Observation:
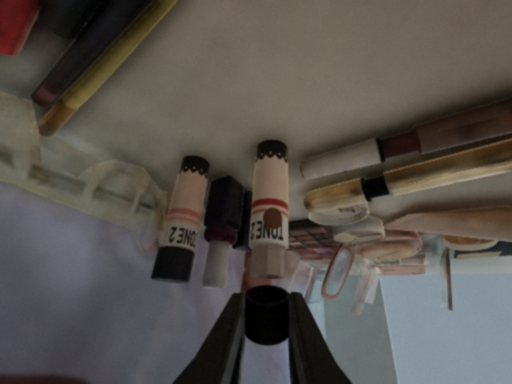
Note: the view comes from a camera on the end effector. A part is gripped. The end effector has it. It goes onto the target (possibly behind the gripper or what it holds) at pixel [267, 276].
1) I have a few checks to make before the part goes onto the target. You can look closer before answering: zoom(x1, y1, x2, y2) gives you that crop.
zoom(220, 240, 320, 340)
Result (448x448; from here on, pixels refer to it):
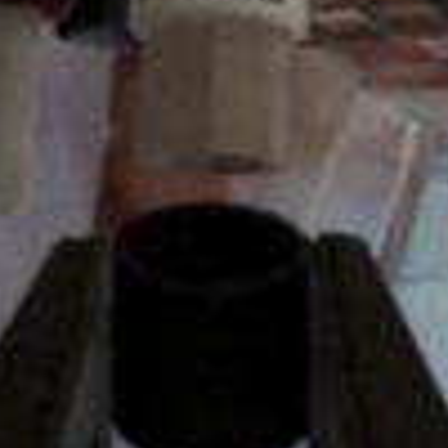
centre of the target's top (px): (211, 164)
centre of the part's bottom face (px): (210, 240)
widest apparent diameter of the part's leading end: 208 px
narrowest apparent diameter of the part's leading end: 92 px
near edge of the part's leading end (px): (210, 291)
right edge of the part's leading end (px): (315, 244)
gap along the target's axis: 7.2 mm
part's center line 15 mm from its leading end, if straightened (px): (203, 425)
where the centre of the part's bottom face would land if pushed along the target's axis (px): (213, 161)
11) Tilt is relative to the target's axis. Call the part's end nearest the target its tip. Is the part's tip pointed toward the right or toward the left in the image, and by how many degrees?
Toward the left, 2°
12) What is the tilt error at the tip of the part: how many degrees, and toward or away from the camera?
28° toward the camera
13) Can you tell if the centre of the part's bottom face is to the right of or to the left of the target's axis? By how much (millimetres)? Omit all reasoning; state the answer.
right, 0.1 mm
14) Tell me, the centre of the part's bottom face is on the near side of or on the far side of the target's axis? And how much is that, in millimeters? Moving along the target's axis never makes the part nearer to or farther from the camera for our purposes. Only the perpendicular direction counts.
Hard to tell from this view: somewhere between 13.0 mm to the near side and 0.0 mm. I'd look again from closer, or from another side.
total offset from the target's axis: 2.3 mm
